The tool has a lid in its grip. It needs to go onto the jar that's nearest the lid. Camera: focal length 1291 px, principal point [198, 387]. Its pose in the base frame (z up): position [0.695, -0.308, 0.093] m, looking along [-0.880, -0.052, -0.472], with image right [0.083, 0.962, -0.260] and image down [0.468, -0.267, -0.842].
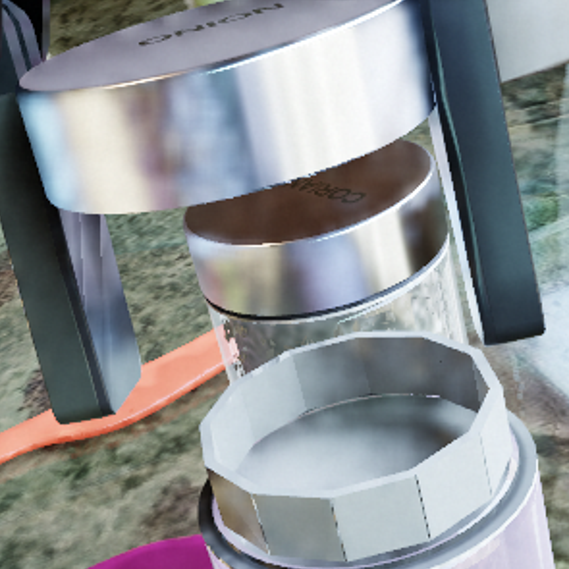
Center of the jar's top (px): [344, 406]
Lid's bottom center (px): [238, 143]
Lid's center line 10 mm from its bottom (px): [216, 52]
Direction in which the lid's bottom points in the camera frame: [0.24, 0.89, 0.39]
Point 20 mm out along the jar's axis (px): [309, 261]
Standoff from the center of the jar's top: 36.2 mm
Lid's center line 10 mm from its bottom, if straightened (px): [215, 54]
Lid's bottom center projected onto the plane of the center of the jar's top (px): [311, 418]
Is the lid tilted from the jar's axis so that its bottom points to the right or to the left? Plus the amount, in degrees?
1° left
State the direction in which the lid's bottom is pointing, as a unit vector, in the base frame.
[0.10, -0.02, -1.00]
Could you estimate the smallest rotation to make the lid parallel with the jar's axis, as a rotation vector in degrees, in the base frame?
[1, 5, 0]
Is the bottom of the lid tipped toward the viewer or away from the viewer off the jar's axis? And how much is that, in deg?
6° toward
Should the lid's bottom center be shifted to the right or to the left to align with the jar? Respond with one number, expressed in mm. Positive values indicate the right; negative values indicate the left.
4.4
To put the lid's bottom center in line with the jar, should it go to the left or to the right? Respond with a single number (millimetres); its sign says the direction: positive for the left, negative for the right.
-4.4
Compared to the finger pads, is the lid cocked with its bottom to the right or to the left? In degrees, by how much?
0°
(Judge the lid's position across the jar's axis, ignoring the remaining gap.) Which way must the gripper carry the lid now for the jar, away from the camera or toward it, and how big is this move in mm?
Away from the camera, 0.8 mm.
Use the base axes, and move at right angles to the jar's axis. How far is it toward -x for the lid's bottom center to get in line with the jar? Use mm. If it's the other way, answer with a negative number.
0.6
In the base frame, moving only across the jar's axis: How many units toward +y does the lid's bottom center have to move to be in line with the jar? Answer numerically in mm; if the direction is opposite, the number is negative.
4.4
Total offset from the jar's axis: 4.4 mm
